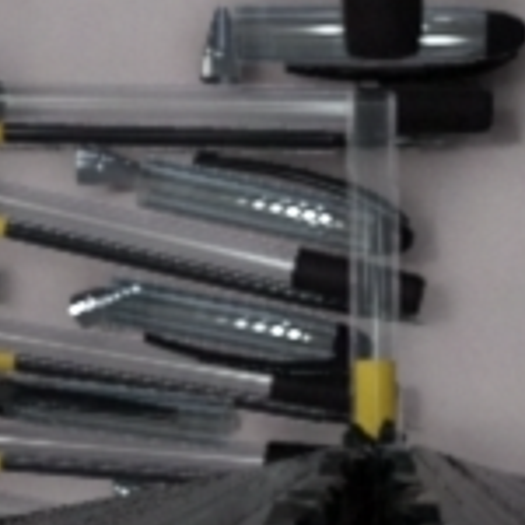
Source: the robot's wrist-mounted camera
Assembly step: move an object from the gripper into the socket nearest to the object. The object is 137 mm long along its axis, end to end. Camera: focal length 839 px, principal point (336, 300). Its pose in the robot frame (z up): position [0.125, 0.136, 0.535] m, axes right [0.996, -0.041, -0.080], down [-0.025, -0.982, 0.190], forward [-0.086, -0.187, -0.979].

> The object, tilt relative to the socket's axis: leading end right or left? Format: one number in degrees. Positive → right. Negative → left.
1

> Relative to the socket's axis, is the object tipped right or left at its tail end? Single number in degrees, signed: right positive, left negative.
-1

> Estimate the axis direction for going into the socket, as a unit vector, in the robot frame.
[0.00, 1.00, 0.05]

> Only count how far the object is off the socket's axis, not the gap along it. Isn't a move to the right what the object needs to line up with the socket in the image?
Yes

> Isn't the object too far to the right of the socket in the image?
No

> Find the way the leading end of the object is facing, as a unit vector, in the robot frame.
[0.01, 0.97, -0.26]

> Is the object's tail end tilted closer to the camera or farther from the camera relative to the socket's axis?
closer

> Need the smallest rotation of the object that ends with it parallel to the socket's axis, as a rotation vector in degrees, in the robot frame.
[18, 0, 0]
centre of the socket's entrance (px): (383, 56)
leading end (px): (371, 96)
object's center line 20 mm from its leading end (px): (374, 265)
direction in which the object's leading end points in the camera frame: [-0.01, -1.00, 0.07]
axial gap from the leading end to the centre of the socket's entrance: 4.5 mm
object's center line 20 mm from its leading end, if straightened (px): (377, 263)
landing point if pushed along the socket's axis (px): (369, 57)
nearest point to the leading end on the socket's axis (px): (384, 96)
